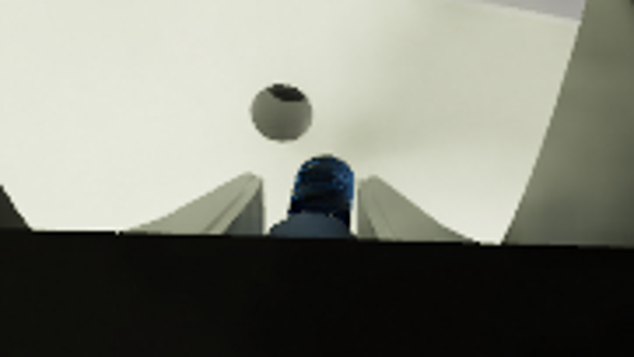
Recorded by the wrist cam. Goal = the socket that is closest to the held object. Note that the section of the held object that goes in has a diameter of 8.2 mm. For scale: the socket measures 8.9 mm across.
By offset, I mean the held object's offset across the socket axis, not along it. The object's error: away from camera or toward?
Away from the camera.
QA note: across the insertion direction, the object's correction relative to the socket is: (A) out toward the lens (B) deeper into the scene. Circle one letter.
A
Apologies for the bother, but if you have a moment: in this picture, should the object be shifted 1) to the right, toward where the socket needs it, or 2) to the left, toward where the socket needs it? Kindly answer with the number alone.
2
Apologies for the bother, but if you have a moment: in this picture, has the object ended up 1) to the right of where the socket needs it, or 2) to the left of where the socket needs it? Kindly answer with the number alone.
1
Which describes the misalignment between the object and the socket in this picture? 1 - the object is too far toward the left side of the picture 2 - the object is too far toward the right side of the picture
2
